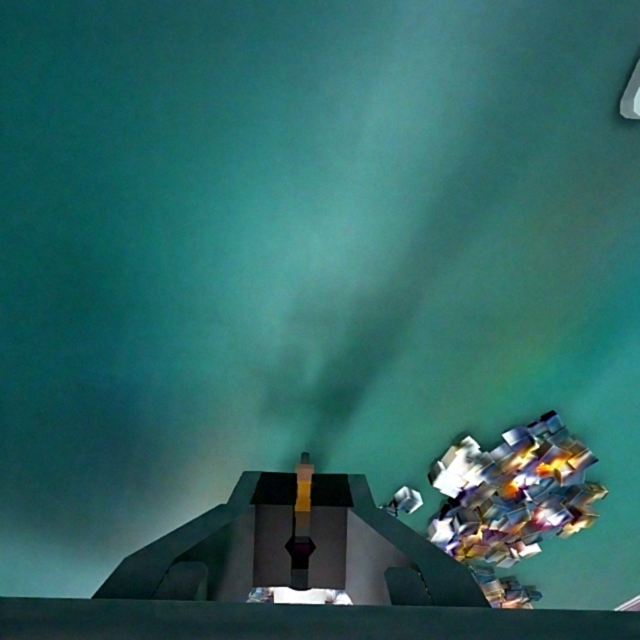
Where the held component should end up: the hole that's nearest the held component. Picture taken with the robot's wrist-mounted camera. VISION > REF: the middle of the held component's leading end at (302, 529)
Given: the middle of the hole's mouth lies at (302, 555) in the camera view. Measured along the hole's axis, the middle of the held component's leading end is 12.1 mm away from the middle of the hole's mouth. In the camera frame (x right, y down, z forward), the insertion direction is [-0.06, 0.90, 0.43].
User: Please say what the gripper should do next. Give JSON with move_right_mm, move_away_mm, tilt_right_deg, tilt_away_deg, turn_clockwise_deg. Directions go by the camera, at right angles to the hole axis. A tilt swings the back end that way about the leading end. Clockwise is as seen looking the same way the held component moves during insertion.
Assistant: {"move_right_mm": 0.3, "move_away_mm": -0.2, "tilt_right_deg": 2, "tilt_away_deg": -22, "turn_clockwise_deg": -2}
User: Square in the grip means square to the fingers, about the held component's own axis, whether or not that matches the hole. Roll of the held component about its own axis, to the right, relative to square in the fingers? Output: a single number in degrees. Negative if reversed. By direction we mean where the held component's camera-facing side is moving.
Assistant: 0
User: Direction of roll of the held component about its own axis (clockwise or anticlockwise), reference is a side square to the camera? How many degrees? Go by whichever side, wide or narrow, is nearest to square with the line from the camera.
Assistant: Clockwise, 2 deg
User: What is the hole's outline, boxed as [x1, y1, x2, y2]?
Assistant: [290, 544, 313, 566]
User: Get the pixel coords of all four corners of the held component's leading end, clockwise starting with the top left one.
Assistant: (293, 523), (312, 524), (312, 536), (292, 535)
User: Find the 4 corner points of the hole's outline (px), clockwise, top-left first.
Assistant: (291, 544), (313, 544), (313, 566), (290, 566)
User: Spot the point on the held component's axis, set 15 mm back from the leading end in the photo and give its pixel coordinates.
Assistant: (304, 476)
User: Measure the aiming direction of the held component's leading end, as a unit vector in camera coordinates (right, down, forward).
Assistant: [-0.03, 1.00, 0.06]
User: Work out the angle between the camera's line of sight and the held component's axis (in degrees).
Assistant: 51 deg
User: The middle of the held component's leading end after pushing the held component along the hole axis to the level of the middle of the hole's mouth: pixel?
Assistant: (301, 554)
